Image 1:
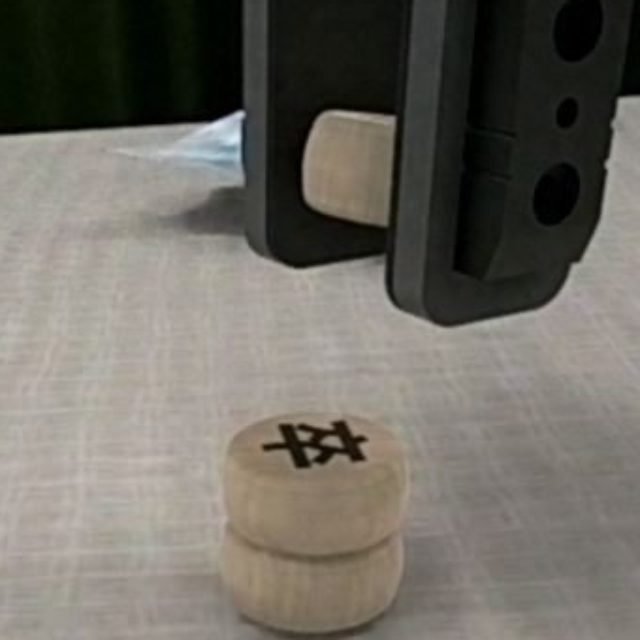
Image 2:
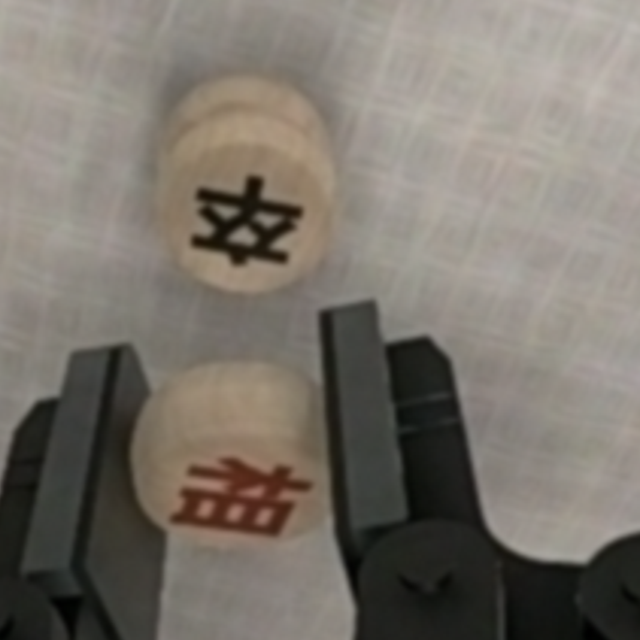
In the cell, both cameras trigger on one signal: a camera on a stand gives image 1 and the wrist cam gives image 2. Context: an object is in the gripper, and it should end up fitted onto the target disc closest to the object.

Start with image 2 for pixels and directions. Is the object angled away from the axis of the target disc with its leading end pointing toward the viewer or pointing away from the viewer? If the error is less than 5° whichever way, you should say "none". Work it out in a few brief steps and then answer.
If it were straight, the object would be seen about 40° from end-on
It's seen about 51° from end-on
Its rear end leans 51 - 40 = 11° away from the viewer, so its leading end points toward the viewer
Answer: Toward
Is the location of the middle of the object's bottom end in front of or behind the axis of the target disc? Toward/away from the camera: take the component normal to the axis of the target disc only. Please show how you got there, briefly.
Image 2: leading end at (239, 421), target disc at (245, 221)
Image 1: leading end at (398, 218), target disc at (314, 443)
Let g be the gap along the axis, d the offset away from image 2's camera, and s the offset to the right in image 2
s ≈ 1.3 mm
In image 2 it looks 23.1 mm out along the axis: 0.51 g + 0.86 d - 0.01 s = 23.1
In image 1 it looks 27.0 mm out along the axis: 0.91 g + 0.13 d + 0.39 s = 27.0
Solving: g = 27.6 mm, d = 10.5 mm
Answer: Behind
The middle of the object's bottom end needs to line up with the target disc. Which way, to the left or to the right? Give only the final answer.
Left
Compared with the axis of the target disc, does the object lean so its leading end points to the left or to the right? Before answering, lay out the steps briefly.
Leading end at (239, 421)
10 mm back along its center line: (241, 491)
If it were straight, that would be at (234, 479)
The difference has a component of 7.9 px to the right
At about 9.13 px/mm, that's 7.9 / 9.13 = 0.9 mm
Its rear end leans asin(0.9 / 10) = 5° that way, so its leading end points to the left
Answer: Left
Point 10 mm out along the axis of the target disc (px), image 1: (315, 370)
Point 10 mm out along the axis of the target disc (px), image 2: (241, 262)
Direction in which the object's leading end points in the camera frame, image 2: [-0.04, -0.62, 0.79]
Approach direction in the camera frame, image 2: [0.03, -0.45, 0.89]
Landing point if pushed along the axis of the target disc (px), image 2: (249, 290)
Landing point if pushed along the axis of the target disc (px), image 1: (389, 428)
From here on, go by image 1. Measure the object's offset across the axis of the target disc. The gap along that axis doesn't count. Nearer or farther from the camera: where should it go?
nearer
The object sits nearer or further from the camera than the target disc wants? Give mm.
Further, 4.8 mm.
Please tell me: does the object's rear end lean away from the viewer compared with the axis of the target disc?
Yes
